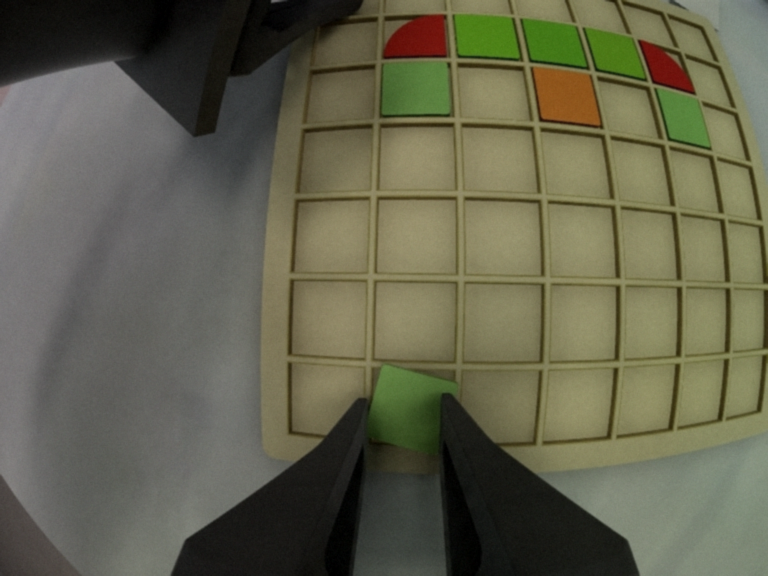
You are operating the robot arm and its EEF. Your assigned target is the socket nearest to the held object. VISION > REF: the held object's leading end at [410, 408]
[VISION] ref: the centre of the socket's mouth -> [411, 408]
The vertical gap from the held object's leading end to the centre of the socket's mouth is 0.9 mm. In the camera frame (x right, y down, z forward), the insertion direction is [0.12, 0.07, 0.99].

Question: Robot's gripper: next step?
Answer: Roll the held object 13 degrees anticlockwise, as seen from its back end. Then push it straight in.
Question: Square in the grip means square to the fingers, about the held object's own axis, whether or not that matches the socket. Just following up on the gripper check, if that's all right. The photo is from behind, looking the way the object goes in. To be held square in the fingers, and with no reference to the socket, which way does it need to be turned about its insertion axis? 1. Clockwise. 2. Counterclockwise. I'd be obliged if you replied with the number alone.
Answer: 2
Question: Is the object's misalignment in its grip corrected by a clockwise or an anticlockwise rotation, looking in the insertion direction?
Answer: Anticlockwise
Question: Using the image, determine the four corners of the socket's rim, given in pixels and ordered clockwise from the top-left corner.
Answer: [372, 368], [454, 370], [450, 446], [370, 442]
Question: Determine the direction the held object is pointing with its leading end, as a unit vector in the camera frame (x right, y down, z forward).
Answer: [0.11, 0.09, 0.99]
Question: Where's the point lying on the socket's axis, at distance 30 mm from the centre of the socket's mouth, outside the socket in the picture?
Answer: [405, 438]
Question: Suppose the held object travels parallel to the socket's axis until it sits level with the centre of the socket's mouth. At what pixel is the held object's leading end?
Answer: [410, 407]
